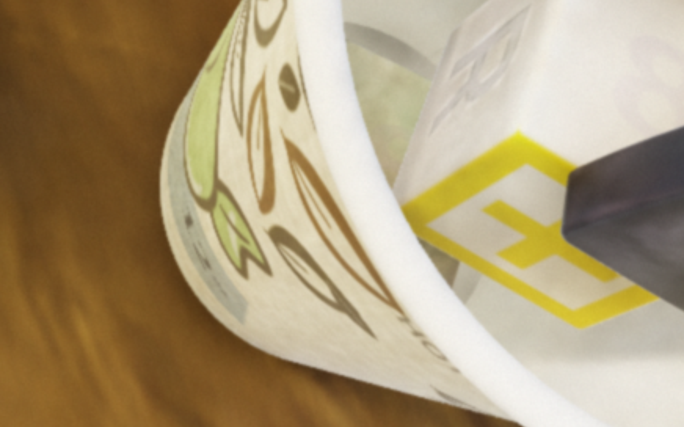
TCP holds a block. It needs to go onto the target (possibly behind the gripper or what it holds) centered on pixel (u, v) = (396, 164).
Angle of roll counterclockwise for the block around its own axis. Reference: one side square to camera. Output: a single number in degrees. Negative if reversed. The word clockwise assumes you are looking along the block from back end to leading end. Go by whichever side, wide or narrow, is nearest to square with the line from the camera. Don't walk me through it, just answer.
34

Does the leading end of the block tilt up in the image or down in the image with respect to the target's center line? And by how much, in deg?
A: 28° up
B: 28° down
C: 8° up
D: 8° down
D

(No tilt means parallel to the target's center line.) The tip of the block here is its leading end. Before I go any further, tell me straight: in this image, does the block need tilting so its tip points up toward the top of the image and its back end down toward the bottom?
Yes

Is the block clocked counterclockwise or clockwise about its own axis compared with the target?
clockwise

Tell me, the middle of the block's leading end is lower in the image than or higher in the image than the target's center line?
lower

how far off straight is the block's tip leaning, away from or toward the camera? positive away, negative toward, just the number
-9°

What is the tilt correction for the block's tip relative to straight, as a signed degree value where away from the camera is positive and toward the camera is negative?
+9°
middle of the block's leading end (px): (512, 177)
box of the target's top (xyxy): [272, 32, 512, 297]
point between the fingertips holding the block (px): (643, 116)
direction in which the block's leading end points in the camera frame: [-0.38, 0.35, 0.86]
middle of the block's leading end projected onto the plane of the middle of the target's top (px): (407, 211)
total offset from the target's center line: 7 mm
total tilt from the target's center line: 12°
